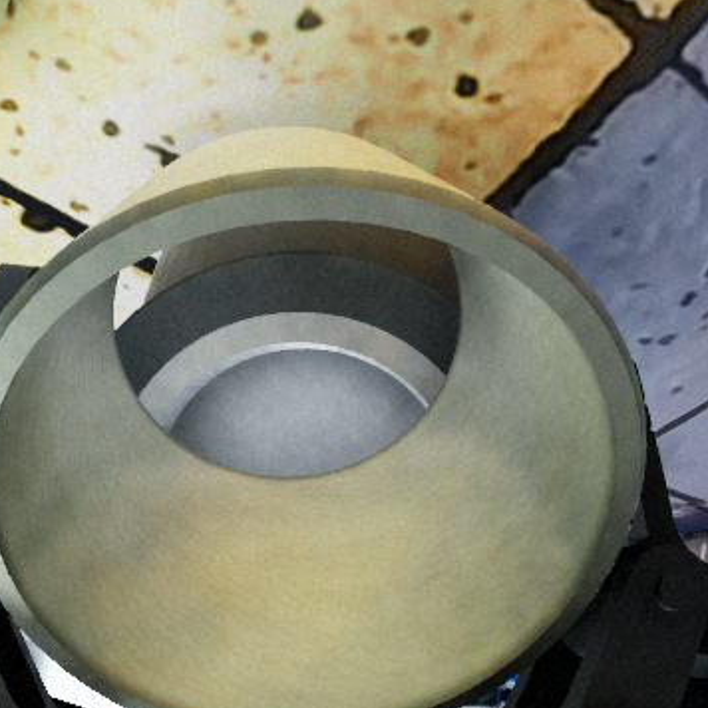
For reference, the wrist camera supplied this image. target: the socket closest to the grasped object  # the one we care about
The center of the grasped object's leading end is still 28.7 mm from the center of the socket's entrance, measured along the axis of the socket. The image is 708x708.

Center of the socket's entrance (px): (296, 504)
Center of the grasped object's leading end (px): (288, 326)
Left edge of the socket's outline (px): (136, 496)
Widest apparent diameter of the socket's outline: 327 px
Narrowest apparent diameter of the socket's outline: 311 px
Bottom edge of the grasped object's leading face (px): (285, 493)
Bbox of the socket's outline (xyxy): [137, 343, 462, 656]
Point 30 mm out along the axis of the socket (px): (279, 528)
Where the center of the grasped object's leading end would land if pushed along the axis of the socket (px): (302, 341)
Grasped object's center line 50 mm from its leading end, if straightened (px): (236, 271)
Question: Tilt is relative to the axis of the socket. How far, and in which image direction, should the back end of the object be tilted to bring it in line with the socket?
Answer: 7° to the left
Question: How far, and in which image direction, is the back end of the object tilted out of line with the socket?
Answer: 7° to the right
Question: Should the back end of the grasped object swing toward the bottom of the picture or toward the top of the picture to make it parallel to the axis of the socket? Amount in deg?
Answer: Up, 26 deg
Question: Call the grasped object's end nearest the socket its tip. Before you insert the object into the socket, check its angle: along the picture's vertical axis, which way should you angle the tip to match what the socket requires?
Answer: Down
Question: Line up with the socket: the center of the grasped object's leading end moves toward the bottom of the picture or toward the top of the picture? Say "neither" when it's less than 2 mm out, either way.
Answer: Down
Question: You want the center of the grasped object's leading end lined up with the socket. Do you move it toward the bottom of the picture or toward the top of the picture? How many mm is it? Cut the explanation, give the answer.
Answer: Down, 35.0 mm
